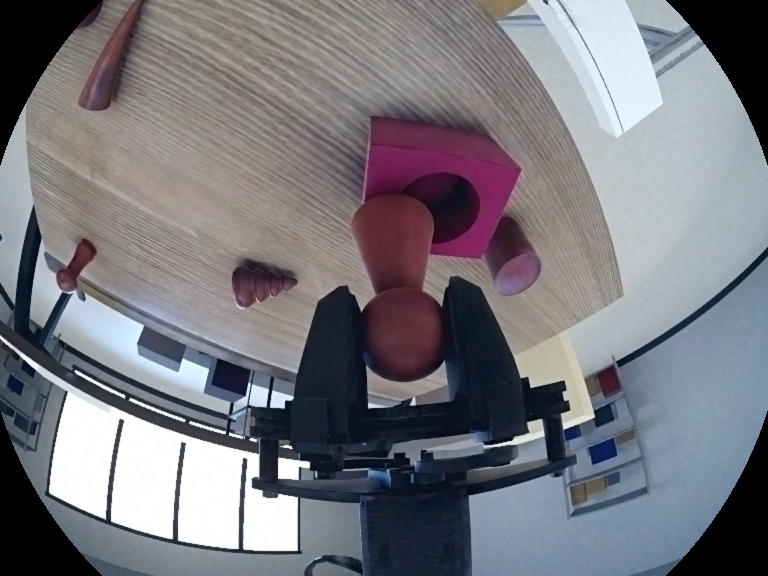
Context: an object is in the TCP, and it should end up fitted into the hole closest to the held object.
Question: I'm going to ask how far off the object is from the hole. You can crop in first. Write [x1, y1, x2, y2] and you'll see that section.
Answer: [180, 140, 540, 500]
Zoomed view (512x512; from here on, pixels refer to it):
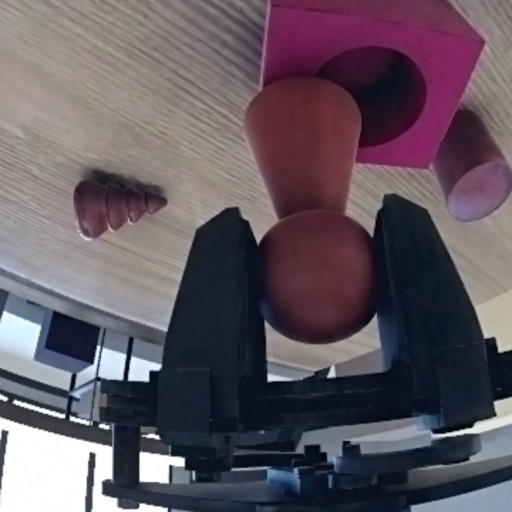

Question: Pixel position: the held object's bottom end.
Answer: x=302, y=124

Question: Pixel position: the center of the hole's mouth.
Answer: x=367, y=101

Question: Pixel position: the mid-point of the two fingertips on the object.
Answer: x=313, y=225

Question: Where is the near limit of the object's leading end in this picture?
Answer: x=288, y=76

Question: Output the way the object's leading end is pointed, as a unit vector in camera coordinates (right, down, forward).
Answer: [-0.04, -0.78, 0.63]

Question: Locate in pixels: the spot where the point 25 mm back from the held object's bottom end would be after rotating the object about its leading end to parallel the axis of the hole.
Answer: x=306, y=178

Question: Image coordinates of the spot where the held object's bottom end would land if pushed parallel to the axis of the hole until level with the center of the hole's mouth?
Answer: x=301, y=120

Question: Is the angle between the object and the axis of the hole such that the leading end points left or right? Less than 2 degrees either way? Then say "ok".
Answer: ok

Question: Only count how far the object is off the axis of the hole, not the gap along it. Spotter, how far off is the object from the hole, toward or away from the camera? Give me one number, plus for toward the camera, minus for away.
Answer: -3 mm

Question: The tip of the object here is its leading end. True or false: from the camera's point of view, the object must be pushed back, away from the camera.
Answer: False

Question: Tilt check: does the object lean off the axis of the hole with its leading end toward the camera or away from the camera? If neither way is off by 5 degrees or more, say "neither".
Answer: neither
